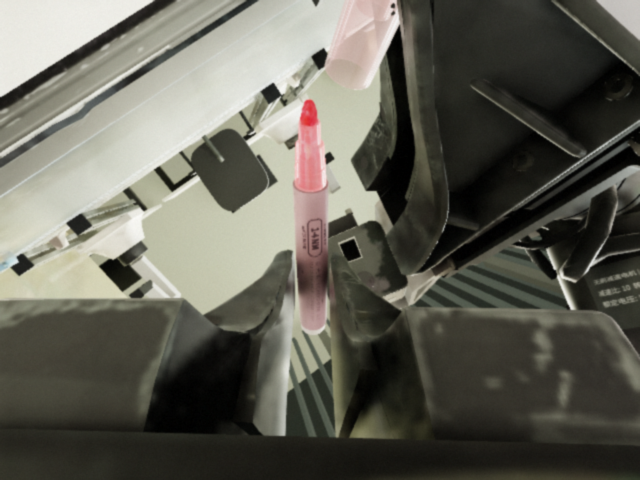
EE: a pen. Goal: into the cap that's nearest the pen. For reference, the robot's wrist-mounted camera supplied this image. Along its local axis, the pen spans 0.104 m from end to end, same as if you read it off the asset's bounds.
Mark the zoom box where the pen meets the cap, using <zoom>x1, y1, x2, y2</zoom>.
<zoom>250, 10, 420, 180</zoom>
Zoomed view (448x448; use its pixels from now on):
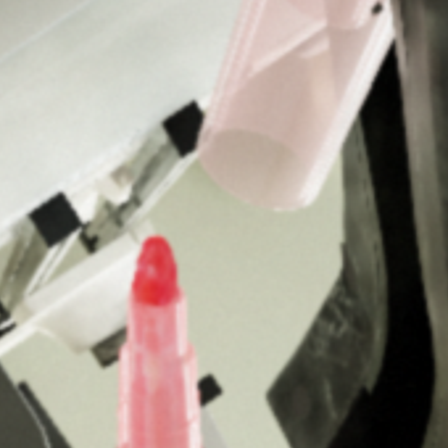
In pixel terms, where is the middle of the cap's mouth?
[259, 165]
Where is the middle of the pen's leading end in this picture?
[156, 236]
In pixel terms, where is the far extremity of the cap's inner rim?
[268, 136]
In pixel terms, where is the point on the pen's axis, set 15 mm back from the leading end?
[159, 370]
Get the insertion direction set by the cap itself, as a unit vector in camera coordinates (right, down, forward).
[0.28, -0.50, -0.82]
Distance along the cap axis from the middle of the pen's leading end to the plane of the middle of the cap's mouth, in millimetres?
9 mm
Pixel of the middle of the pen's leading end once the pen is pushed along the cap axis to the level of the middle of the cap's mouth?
[180, 161]
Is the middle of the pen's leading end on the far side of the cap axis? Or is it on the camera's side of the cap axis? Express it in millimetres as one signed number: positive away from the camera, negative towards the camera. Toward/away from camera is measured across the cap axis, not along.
-4
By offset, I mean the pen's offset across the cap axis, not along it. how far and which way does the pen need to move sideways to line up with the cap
7 mm right
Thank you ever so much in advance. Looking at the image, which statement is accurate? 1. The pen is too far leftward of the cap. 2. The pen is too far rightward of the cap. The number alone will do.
1
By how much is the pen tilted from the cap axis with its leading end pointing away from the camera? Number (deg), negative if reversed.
12
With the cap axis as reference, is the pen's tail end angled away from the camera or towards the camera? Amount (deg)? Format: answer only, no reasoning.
12° towards
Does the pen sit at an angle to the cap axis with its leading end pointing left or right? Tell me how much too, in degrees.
19° left
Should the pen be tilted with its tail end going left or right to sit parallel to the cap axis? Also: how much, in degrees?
19° left
